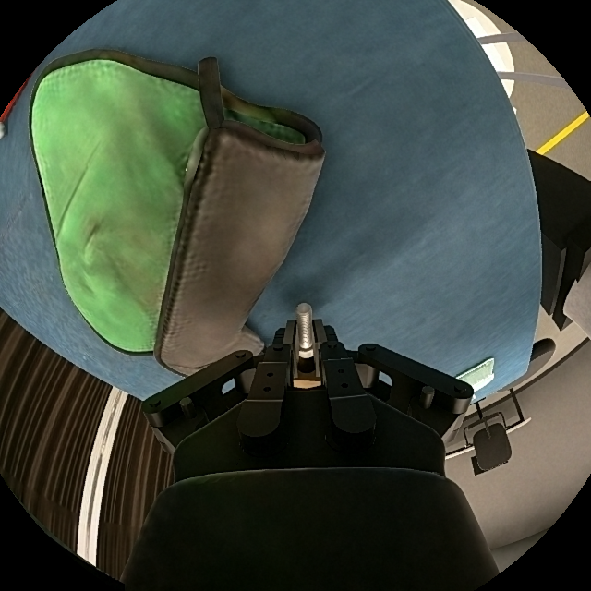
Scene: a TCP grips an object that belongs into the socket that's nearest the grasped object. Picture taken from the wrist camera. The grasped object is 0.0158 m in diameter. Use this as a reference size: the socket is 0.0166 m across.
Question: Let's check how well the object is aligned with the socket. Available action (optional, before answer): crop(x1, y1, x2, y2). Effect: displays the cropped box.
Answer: crop(230, 290, 330, 390)
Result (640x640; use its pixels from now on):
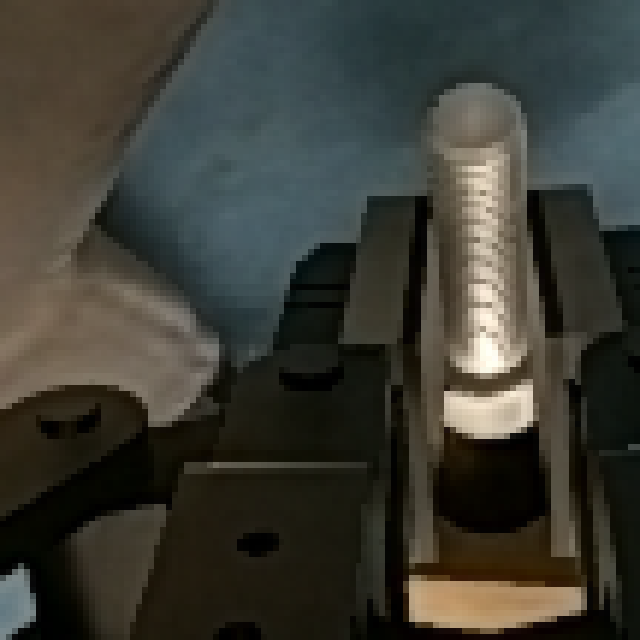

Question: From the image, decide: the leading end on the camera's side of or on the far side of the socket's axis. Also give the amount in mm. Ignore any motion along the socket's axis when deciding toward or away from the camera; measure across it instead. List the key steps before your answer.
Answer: Leading end at x=488, y=382, socket at x=496, y=471
Gap along the axis ≈ 2.3 mm
Pushed straight in, it lands at x=492, y=392
Its miss has a component of 76.0 px away from the camera
Scale that way ≈ 7.06 px/mm
Offset = 76.0 / 7.06 = 10.8 mm
Answer: far side, 10.8 mm

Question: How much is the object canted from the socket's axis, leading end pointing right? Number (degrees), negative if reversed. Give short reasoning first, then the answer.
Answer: Leading end at x=488, y=382
30 mm back along its center line: x=480, y=237
If it were straight, that would be at x=437, y=227
The difference has a component of 37.2 px right
At about 9.66 px/mm, that's 37.2 / 9.66 = 3.9 mm
Its back end leans asin(3.9 / 30) = 7° that way, so its leading end points left
Answer: -7

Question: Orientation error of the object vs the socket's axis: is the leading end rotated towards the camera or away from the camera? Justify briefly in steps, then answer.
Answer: Leading end at x=488, y=382
30 mm back along its center line: x=480, y=237
If it were straight, that would be at x=437, y=227
The difference has a component of 21.1 px towards the camera
At about 7.36 px/mm, that's 21.1 / 7.36 = 2.9 mm
Its back end leans asin(2.9 / 30) = 6° that way, so its leading end points away from the camera
Answer: away
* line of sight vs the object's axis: 30°
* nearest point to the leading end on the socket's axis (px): x=493, y=461
